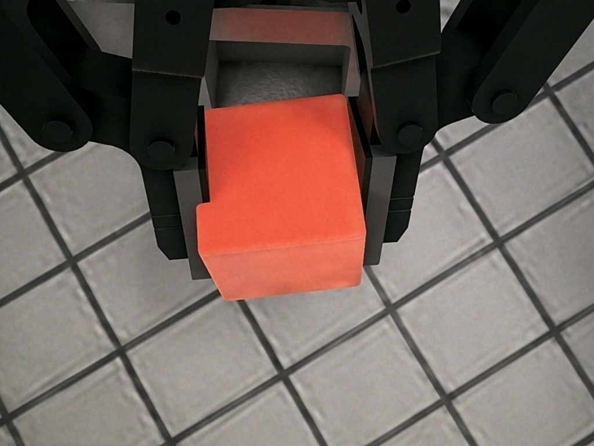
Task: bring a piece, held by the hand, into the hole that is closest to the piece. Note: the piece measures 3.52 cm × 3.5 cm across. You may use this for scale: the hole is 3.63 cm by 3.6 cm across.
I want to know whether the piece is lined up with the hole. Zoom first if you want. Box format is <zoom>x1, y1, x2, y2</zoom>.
<zoom>90, 0, 430, 340</zoom>
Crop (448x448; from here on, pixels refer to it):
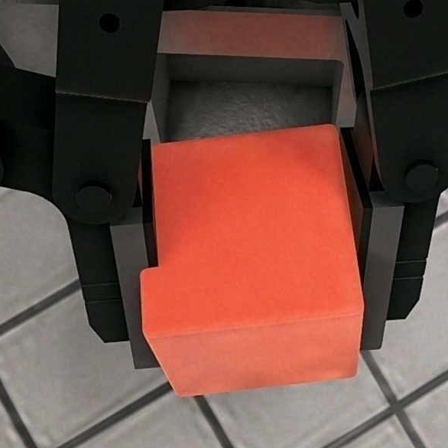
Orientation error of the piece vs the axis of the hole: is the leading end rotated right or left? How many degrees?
left, 8°
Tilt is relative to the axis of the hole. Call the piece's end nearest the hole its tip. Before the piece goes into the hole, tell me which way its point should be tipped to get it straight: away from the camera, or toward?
Toward
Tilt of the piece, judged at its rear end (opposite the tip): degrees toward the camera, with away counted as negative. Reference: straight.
3°
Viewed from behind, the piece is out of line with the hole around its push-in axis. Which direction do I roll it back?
Clockwise
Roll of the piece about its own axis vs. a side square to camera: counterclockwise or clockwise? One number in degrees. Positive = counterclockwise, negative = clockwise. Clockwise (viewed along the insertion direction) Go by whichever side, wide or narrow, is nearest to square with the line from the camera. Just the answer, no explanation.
2
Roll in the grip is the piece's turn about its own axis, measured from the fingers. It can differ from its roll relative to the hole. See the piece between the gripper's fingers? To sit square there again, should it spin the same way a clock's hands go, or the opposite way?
It should spin the same way as a clock's hands, by 6°.
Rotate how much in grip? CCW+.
-6°
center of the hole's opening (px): (244, 111)
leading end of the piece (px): (243, 183)
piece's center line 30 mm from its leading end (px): (258, 330)
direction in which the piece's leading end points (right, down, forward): [-0.10, -0.91, 0.39]
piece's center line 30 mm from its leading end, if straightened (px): (233, 333)
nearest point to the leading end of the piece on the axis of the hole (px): (240, 183)
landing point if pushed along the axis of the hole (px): (247, 110)
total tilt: 9°
